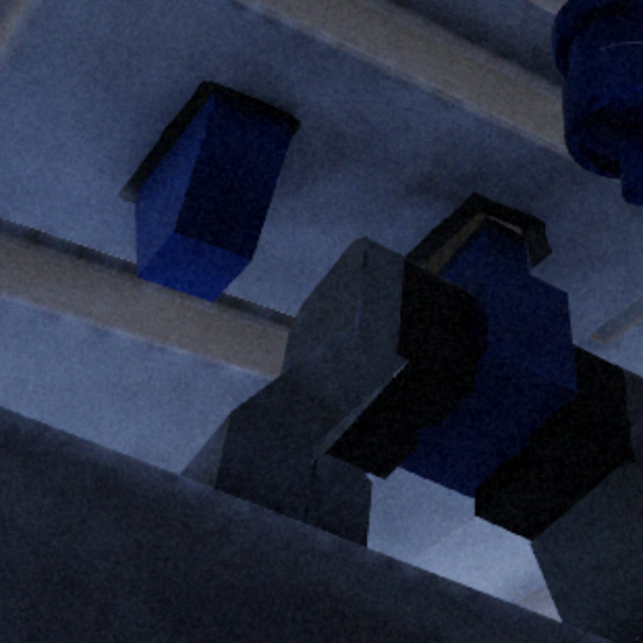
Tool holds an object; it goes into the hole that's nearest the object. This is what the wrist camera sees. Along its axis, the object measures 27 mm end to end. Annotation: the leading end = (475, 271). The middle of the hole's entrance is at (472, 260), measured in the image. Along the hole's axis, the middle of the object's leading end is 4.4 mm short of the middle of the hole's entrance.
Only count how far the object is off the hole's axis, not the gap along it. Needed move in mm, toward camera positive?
-4 mm
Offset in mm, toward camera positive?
4 mm
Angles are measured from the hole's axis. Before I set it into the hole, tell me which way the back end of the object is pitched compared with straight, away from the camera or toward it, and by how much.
Toward the camera by 13.1°
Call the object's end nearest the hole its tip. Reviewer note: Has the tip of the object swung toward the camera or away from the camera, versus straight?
The tip has swung 13.1° away from the camera.
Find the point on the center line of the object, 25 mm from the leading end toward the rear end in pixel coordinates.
(477, 415)
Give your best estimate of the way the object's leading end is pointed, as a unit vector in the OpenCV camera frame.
[-0.07, -0.61, 0.79]
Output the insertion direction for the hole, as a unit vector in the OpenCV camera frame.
[-0.06, -0.78, 0.63]
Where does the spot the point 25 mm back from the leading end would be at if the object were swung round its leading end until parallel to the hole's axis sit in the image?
(478, 445)
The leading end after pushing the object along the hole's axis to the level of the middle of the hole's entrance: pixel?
(475, 244)
